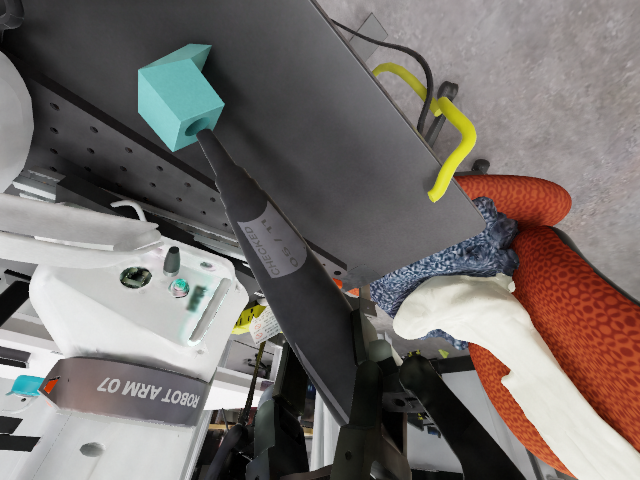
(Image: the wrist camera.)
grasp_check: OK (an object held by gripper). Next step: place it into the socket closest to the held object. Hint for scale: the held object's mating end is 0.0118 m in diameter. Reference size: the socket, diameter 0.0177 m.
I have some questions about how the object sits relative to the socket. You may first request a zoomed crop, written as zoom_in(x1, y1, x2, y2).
zoom_in(160, 100, 260, 200)
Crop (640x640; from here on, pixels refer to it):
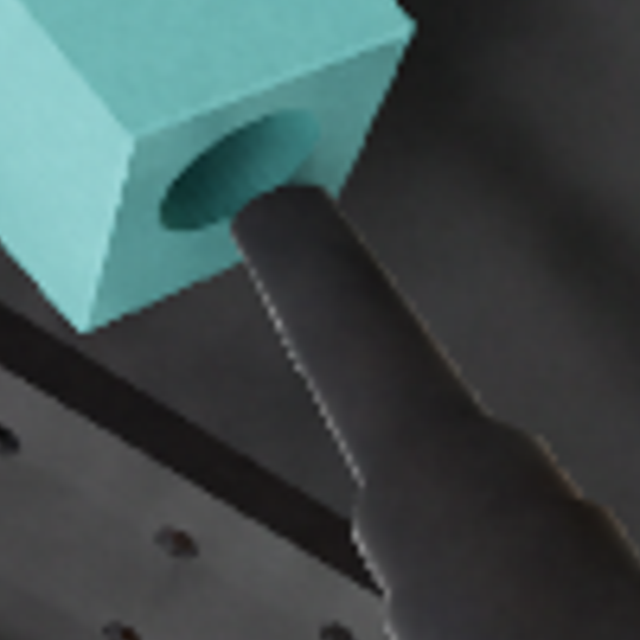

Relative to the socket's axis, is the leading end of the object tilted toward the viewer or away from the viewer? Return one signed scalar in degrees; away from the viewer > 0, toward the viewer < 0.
11

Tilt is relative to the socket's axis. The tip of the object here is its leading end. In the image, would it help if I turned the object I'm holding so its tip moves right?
No
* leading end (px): [282, 216]
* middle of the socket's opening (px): [240, 172]
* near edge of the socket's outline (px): [216, 141]
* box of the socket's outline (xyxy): [157, 109, 320, 232]
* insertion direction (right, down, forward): [-0.58, -0.77, -0.26]
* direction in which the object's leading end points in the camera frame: [-0.51, -0.86, -0.06]
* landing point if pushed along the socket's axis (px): [246, 171]
